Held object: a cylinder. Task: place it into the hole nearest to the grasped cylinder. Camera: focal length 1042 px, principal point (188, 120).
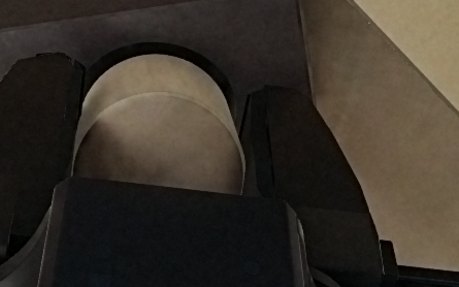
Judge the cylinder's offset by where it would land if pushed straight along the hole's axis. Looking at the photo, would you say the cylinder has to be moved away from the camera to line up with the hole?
Yes

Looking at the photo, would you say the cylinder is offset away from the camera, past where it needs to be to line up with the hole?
No

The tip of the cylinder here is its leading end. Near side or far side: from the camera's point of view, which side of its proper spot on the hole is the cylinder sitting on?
Near side

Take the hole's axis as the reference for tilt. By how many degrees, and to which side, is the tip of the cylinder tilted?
3° to the left

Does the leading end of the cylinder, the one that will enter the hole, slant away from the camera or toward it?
away
